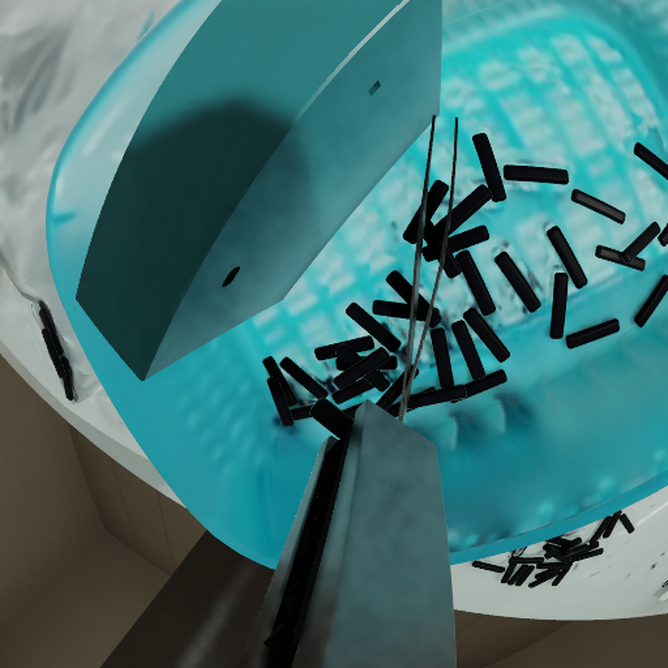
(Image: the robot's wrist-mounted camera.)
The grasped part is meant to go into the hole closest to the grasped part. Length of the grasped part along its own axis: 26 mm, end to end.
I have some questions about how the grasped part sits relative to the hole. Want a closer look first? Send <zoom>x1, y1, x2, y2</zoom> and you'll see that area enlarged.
<zoom>180, 220, 420, 460</zoom>
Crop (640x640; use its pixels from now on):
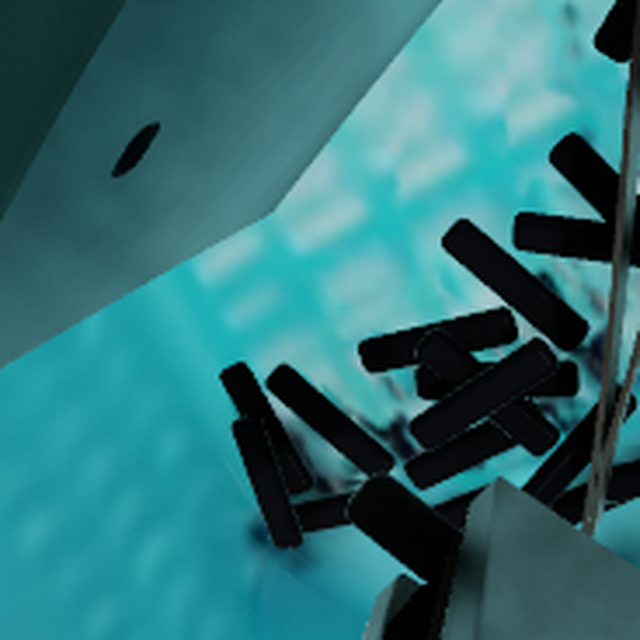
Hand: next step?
Tilt the grasped part's back end 2.6° down in the image and 3.0° away from the camera, pivoting on its leading end. Shift the grasped part 0.80 cm up in the image. Then push it straight in.
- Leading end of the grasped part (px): (358, 488)
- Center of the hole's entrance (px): (136, 150)
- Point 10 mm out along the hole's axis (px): (219, 228)
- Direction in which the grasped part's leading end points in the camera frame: [-0.77, -0.63, 0.04]
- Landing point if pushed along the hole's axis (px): (71, 219)
